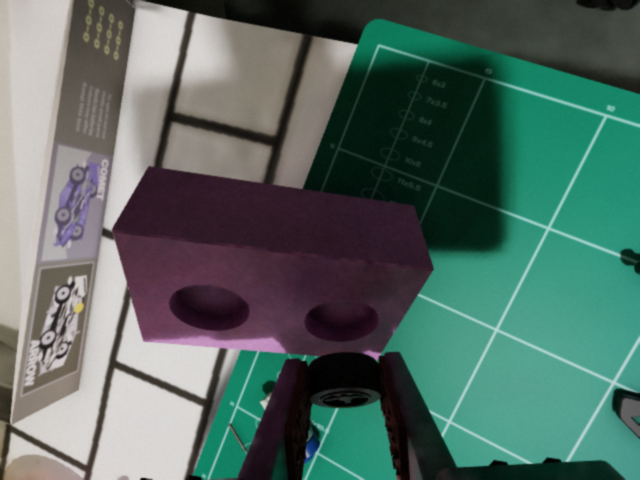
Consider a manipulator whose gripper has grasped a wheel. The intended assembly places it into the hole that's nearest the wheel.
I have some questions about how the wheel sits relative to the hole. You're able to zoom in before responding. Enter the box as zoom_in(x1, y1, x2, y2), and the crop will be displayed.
zoom_in(270, 300, 420, 450)
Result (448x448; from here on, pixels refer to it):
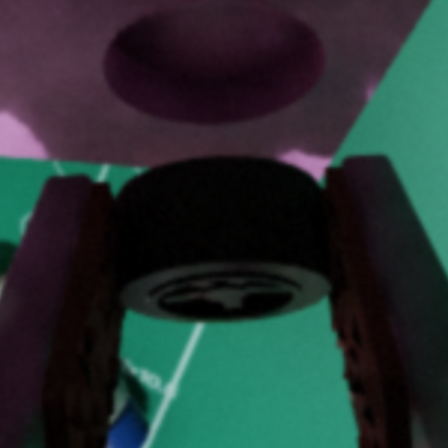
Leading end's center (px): (217,194)
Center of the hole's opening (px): (213,66)
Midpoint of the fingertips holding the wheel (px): (222,241)
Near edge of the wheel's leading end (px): (215,153)
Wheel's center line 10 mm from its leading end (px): (224,285)
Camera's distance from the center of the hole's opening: 13.3 cm
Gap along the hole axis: 13 mm
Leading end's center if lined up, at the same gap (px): (220,164)
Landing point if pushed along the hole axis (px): (211,98)
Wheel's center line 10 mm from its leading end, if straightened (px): (223,281)
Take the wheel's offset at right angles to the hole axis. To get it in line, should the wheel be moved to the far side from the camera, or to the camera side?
To the camera side, 7 mm.
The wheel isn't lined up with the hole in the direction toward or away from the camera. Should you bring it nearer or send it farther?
Nearer
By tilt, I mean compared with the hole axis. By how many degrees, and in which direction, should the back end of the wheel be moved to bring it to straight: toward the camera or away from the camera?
7°, toward the camera
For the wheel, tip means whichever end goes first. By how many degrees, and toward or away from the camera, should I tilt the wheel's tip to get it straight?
7 degrees, away from the camera.
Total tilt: 7°
